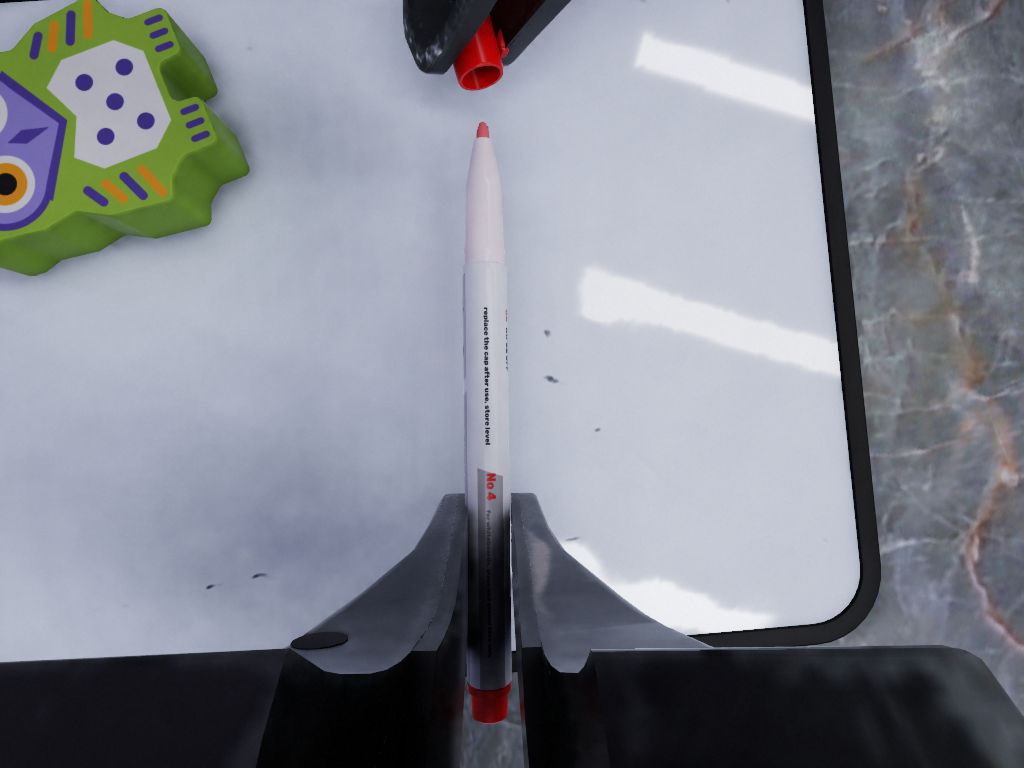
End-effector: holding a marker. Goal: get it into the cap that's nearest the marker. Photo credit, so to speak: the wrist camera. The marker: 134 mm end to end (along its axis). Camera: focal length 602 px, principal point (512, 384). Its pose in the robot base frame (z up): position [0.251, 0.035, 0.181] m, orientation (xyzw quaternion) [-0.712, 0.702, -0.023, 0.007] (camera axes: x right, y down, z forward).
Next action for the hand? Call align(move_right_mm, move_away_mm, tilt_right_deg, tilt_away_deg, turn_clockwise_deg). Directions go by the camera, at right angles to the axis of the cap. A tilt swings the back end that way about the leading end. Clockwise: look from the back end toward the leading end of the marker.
align(2.3, -2.4, 14, 1, 0)
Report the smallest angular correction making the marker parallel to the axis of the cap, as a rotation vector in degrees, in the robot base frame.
[0, 1, 14]
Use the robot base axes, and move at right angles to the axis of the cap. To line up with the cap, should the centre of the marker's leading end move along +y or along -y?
-y
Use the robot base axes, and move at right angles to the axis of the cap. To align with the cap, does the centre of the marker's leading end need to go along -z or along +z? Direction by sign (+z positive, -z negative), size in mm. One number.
+2.6
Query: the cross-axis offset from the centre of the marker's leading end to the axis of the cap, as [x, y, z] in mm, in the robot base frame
[0.5, -1.9, 2.6]
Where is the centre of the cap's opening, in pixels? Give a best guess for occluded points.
(481, 77)
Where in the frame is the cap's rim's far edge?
(483, 87)
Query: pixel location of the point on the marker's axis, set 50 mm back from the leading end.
(485, 342)
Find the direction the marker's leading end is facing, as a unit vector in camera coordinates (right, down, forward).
[-0.01, -1.00, 0.01]
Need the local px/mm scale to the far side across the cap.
2.3
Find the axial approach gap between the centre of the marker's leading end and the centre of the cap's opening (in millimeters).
8.6 mm
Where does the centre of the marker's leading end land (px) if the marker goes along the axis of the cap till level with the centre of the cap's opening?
(473, 85)
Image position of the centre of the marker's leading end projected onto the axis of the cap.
(491, 114)
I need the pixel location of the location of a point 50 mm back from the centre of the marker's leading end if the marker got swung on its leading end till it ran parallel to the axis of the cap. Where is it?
(540, 334)
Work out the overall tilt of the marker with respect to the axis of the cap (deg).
14.4°
